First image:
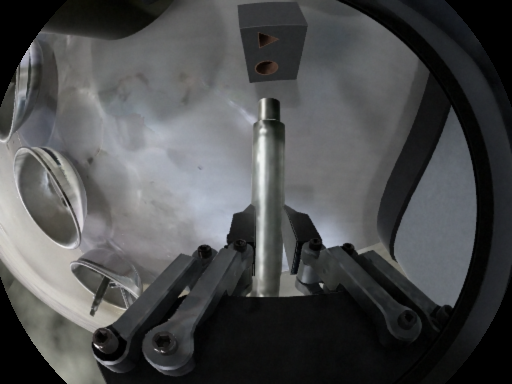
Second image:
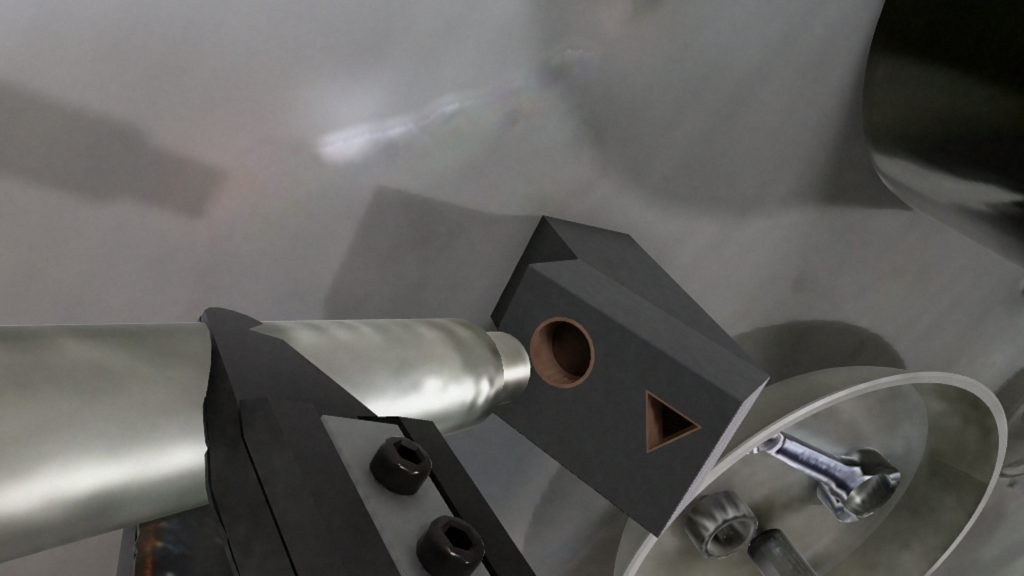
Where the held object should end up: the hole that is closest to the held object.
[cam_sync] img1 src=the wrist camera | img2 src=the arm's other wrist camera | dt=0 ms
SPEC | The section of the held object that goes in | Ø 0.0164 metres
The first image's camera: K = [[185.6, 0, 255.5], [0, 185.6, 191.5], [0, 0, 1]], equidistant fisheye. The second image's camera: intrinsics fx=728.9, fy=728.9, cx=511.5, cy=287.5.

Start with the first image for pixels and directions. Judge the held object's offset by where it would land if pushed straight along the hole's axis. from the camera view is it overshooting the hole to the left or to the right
to the left

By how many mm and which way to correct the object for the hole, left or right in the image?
2 mm right

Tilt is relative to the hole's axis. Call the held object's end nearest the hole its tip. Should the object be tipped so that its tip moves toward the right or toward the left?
Its tip should move toward the left.

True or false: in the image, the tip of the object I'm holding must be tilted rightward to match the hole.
False

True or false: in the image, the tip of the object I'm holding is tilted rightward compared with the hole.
True
